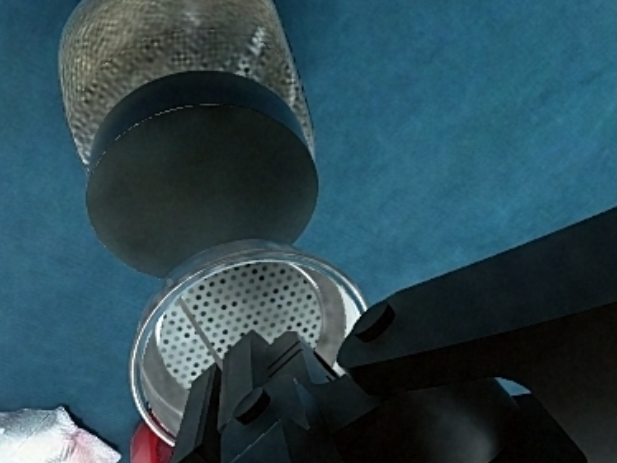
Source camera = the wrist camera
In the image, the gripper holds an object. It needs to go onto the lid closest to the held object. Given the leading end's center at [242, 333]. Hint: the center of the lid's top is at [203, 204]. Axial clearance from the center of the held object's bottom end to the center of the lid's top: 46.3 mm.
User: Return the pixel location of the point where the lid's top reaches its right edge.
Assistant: [319, 187]
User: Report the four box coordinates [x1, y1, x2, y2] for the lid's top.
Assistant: [86, 103, 318, 283]
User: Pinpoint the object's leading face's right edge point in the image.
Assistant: [336, 311]
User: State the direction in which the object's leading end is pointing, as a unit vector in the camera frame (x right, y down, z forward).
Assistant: [-0.28, -0.31, 0.91]
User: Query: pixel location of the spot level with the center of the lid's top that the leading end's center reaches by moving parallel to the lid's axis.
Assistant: [219, 197]
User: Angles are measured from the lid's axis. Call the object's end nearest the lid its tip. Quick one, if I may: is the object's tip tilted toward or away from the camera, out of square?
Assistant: Away
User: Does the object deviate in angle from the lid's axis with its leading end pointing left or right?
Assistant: left
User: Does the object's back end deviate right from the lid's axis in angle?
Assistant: yes
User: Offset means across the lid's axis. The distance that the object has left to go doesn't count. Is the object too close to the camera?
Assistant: Yes.
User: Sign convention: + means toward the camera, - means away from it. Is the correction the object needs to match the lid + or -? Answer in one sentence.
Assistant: The correction is -.
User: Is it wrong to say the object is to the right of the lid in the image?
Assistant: No
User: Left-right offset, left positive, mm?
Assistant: -4.4 mm
